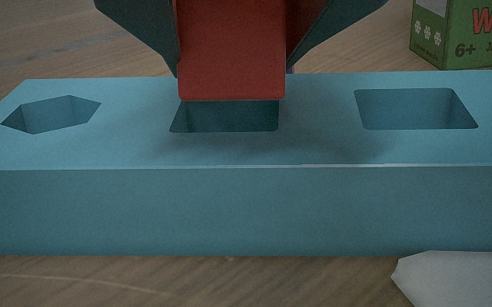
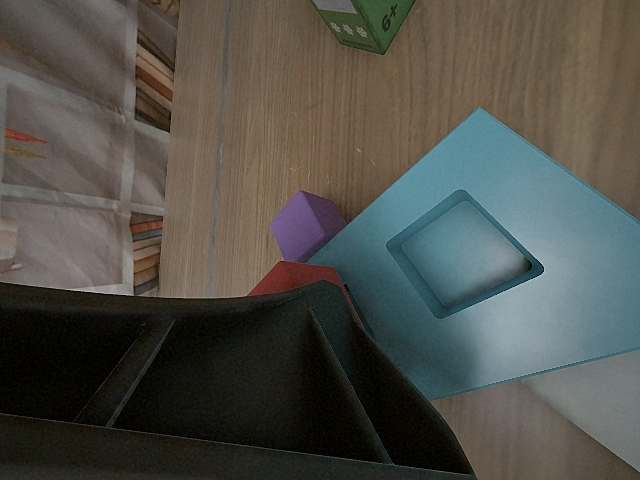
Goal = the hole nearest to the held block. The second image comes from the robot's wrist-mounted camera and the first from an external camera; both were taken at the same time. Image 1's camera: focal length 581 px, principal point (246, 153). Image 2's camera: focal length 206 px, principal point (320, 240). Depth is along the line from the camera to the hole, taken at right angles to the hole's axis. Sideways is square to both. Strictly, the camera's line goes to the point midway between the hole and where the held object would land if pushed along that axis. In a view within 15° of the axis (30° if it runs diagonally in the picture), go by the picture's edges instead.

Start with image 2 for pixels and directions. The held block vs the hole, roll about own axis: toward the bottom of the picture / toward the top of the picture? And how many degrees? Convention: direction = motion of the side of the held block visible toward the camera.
2° up
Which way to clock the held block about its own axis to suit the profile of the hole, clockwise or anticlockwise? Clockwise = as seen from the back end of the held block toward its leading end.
clockwise
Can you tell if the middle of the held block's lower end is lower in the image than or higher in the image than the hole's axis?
higher
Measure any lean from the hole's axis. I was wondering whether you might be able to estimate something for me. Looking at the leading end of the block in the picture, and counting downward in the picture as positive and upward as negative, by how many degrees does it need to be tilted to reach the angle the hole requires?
-8°
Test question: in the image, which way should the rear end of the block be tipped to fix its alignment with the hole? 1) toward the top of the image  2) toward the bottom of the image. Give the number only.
2
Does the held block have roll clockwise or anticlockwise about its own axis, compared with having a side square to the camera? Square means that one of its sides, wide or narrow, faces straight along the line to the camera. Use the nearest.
anticlockwise
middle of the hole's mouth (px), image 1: (227, 110)
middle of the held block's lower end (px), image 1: (234, 90)
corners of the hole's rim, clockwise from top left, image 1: (184, 92), (279, 90), (278, 131), (167, 132)
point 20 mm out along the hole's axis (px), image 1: (224, 63)
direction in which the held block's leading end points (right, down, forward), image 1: [0.02, 0.95, 0.32]
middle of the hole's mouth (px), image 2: (334, 323)
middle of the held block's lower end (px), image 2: (326, 314)
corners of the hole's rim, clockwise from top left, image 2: (300, 306), (341, 275), (381, 346), (327, 370)
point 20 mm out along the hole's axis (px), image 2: (313, 333)
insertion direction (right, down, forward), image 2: [0.63, 0.05, 0.78]
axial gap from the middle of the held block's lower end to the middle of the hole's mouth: 6.4 mm
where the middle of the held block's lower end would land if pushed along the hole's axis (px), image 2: (332, 311)
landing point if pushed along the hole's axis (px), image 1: (234, 104)
